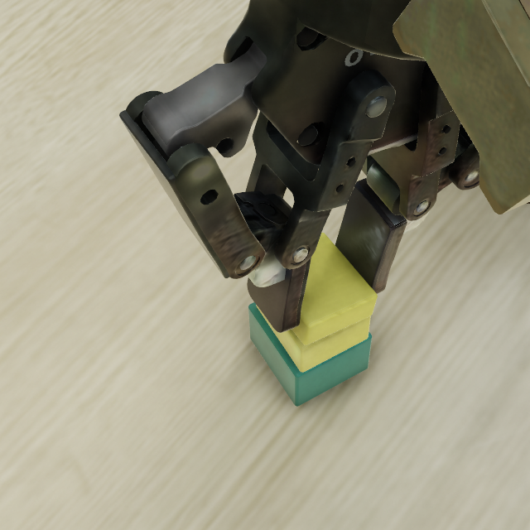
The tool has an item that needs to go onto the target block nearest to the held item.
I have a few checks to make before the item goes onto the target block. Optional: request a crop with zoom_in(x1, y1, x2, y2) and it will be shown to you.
zoom_in(200, 210, 420, 430)
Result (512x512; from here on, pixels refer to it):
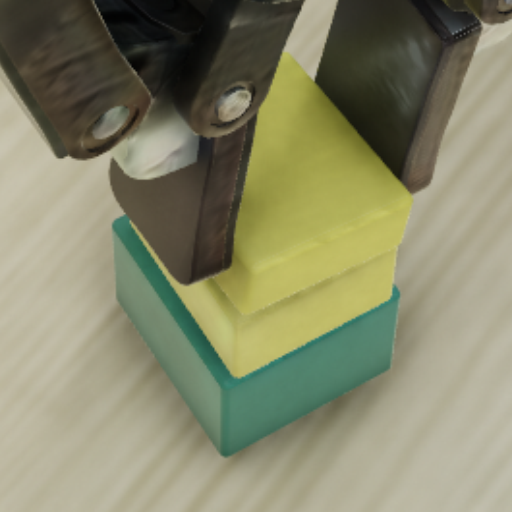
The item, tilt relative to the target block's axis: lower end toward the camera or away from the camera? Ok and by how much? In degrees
toward, 7.8°
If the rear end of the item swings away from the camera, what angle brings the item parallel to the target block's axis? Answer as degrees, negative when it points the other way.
-7.8
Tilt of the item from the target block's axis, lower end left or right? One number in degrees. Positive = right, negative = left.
-6.9
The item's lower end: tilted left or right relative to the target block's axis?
left
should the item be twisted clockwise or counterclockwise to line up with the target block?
clockwise
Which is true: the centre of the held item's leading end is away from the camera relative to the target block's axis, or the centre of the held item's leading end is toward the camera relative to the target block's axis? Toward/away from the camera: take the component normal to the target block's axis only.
toward
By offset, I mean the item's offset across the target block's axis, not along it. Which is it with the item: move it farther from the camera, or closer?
Move it farther from the camera, 4.6 mm.
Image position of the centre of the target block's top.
(261, 202)
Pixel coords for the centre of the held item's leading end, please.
(260, 203)
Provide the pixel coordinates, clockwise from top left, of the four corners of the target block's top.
(123, 163), (285, 83), (402, 242), (236, 328)
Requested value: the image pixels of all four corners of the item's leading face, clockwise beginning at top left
(118, 161), (276, 95), (403, 246), (242, 320)
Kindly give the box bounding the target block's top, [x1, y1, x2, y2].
[123, 83, 402, 328]
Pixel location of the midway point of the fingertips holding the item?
(266, 193)
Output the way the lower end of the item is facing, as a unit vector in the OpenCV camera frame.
[-0.11, 0.65, 0.75]
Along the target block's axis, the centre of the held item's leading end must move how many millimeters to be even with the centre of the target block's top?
6.8 mm
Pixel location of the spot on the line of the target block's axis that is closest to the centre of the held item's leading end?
(262, 177)
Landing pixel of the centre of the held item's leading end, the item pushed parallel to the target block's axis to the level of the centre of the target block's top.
(259, 228)
